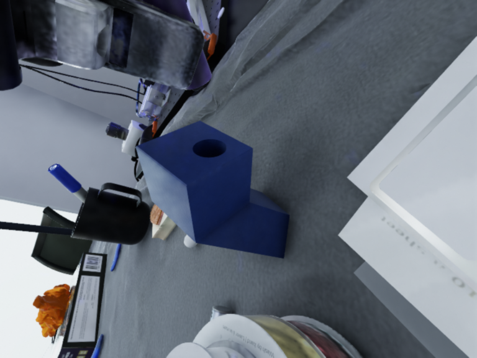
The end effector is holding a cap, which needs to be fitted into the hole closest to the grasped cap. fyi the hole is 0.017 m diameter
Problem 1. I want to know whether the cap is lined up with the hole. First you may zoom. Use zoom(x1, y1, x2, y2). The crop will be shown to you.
zoom(80, 0, 350, 270)
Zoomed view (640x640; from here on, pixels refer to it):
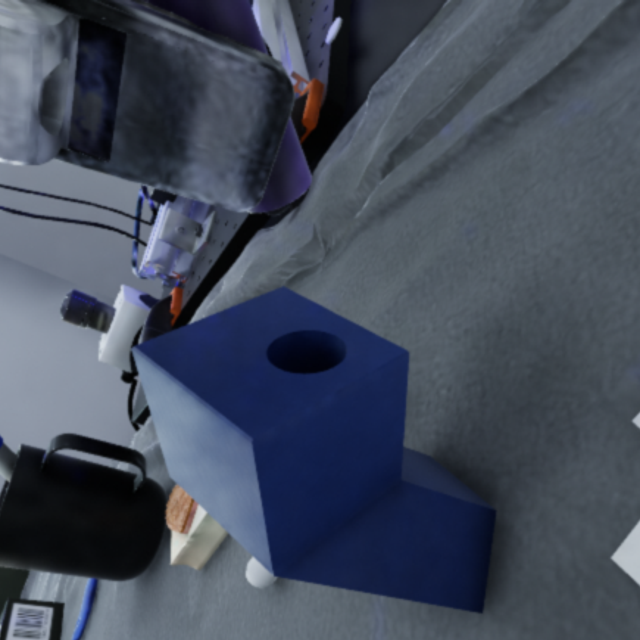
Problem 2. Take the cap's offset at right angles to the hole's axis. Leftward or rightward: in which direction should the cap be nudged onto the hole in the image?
Rightward
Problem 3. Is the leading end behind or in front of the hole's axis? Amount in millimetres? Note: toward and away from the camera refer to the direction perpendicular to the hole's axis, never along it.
behind, 6 mm
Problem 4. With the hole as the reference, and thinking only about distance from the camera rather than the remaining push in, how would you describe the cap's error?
Further from the camera than the target
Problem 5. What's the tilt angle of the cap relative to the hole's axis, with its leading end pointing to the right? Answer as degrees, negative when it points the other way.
16.9
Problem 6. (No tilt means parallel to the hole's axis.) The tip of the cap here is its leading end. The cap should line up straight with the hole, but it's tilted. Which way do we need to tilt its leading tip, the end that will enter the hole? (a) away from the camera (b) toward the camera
b
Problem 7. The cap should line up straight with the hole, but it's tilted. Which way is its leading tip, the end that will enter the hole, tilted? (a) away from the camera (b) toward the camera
a
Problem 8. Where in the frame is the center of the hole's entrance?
[307, 350]
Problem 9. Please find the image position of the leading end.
[275, 191]
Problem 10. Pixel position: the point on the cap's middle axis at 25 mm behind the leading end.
[212, 38]
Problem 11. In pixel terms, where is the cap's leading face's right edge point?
[312, 178]
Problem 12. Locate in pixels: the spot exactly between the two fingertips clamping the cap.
[252, 118]
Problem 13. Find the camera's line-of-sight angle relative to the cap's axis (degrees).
66.6 deg
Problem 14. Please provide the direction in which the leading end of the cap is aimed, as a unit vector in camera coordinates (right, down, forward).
[0.25, 0.63, 0.74]
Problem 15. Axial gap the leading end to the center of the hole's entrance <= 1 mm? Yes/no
no
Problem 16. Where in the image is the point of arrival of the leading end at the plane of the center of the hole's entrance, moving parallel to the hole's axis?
[288, 337]
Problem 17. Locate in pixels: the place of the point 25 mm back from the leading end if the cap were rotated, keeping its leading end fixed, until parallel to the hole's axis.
[260, 25]
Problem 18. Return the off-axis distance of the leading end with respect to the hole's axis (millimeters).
7 mm
